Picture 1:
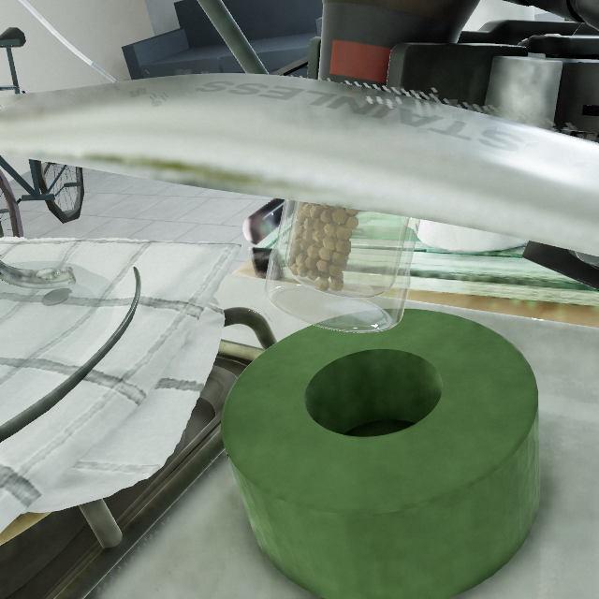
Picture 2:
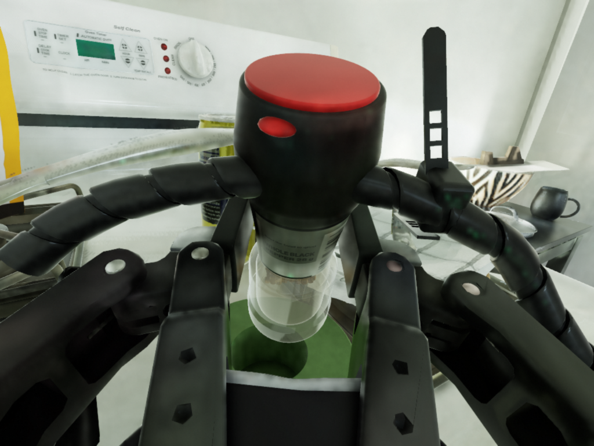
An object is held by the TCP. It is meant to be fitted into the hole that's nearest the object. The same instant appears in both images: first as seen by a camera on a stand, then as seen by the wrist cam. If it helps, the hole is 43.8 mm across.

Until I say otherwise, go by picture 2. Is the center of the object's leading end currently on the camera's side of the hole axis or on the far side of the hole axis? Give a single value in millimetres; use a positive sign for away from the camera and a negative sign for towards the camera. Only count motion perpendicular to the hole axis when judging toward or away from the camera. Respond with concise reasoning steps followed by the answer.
Picture 2: leading end at (288, 305), hole at (269, 350)
Picture 1: leading end at (331, 307), hole at (372, 388)
Let g be the gap along the axis, d the offset away from picture 2's camera, and s the offset to the right in picture 2
s ≈ 8.7 mm
In picture 2 it looks 22.6 mm out along the axis: 0.69 g + 0.72 d - 0.02 s = 22.6
In picture 1 it looks 26.1 mm out along the axis: 0.79 g - 0.27 d + 0.55 s = 26.1
Solving: g = 28.5 mm, d = 4.3 mm
Answer: 4.3
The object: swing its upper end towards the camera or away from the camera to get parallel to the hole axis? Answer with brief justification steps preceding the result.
If it were straight, the object would be seen about 52° from end-on
It's seen about 28° from end-on
Its upper end leans 52 - 28 = 24° towards the camera, so its leading end points away from the camera
Answer: Away
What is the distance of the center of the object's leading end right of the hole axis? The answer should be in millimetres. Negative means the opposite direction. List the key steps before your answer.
Leading end at (288, 305), hole at (269, 350)
Gap along the axis ≈ 28.4 mm
Pushed straight in, it lands at (285, 345)
Its miss has a component of 15.3 px right
Scale that way ≈ 1.75 px/mm
Offset = 15.3 / 1.75 = 8.7 mm
Answer: 8.7
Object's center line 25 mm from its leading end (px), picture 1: (348, 228)
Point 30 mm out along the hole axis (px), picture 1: (357, 308)
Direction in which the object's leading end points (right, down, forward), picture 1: [-0.18, 0.93, 0.31]
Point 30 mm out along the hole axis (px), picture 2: (271, 307)
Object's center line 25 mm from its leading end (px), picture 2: (291, 280)
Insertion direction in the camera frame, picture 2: [-0.08, 0.92, 0.39]
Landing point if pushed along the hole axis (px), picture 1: (346, 381)
